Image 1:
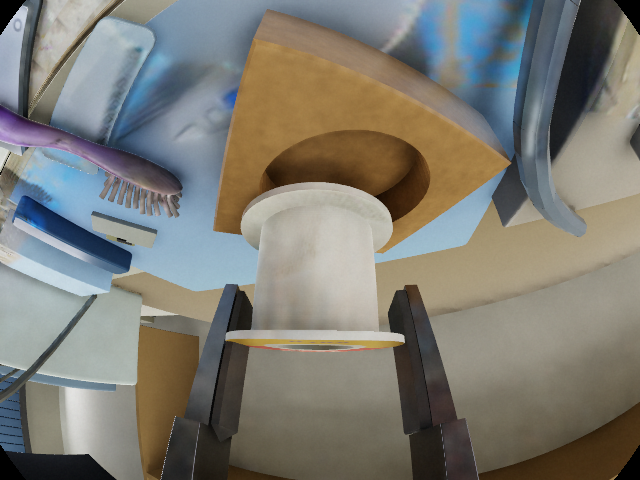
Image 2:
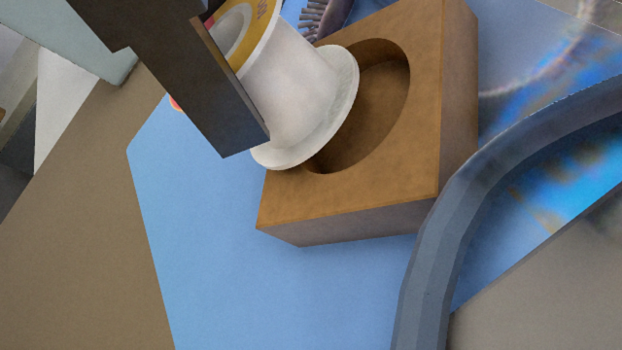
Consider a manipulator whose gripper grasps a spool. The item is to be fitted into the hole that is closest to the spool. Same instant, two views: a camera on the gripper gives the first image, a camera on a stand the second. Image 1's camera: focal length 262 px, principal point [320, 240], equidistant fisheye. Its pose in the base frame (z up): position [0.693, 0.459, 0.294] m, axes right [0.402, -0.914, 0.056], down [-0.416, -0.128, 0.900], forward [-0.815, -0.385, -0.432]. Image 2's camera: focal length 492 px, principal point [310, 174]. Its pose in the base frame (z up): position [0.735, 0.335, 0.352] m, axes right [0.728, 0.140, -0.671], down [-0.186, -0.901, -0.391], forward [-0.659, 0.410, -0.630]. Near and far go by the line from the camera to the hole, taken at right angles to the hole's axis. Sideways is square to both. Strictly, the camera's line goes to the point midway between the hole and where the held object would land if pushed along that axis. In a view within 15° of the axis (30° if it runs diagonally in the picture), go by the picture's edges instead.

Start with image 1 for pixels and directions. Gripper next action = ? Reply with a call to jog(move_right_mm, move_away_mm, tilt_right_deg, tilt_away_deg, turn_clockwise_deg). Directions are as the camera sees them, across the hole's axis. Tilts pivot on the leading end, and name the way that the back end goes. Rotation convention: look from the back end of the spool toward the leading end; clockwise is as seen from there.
jog(10.1, -13.8, 4, 2, 0)

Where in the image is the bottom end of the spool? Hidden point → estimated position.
[316, 230]

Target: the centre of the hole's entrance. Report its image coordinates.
[346, 195]

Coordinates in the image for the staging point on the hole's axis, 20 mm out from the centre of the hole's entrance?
[354, 259]

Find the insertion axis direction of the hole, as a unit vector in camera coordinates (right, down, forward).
[-0.06, -0.90, 0.43]

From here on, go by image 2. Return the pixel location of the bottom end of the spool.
[302, 107]

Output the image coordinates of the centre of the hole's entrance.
[344, 104]

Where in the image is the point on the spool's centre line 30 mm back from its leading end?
[239, 56]

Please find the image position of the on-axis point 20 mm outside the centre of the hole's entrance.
[303, 72]

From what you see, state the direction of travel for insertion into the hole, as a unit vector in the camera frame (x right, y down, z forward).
[0.67, 0.39, 0.63]

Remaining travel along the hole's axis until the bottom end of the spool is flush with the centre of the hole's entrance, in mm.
3 mm

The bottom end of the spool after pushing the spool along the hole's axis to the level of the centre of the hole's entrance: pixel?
[308, 111]

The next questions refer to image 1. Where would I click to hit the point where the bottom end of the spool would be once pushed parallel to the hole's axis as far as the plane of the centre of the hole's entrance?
[316, 221]
